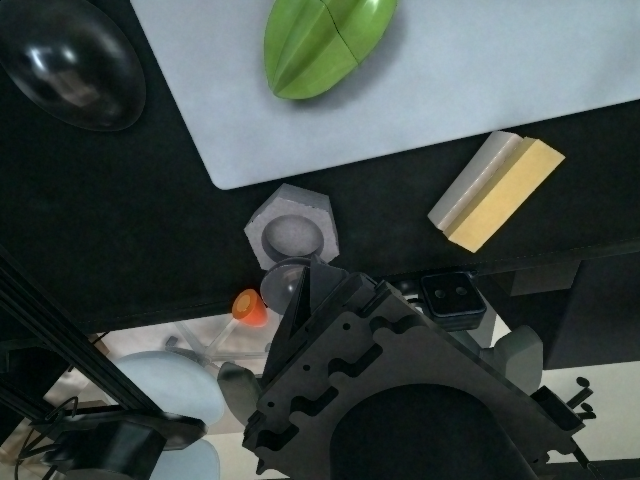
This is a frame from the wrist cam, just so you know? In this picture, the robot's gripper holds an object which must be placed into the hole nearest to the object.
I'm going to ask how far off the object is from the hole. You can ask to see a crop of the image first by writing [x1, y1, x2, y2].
[210, 180, 370, 340]
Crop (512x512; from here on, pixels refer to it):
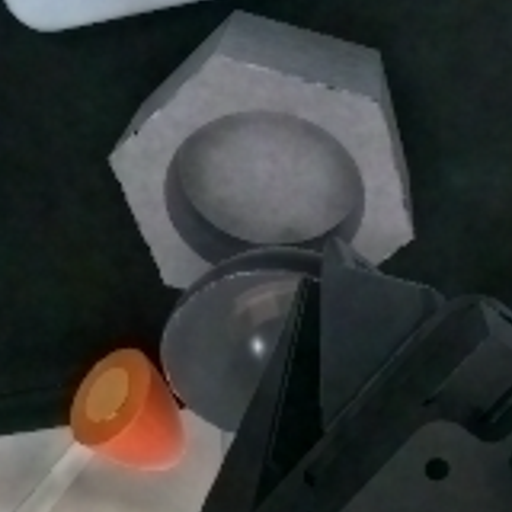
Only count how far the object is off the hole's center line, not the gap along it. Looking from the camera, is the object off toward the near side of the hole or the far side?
Far side
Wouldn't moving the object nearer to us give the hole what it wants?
Yes
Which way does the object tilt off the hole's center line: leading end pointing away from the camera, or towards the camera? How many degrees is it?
Towards, 2°
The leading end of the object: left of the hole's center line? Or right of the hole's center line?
Right
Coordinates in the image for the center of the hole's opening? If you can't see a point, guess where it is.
[264, 200]
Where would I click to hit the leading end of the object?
[290, 287]
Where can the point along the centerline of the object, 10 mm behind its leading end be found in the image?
[286, 314]
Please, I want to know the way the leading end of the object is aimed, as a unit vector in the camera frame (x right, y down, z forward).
[0.03, -0.53, 0.85]
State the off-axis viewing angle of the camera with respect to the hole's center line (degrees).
32°
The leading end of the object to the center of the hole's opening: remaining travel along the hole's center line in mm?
8 mm
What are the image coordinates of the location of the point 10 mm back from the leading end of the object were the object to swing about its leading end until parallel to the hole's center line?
[286, 314]
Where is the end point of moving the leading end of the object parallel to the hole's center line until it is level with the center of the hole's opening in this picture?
[293, 269]
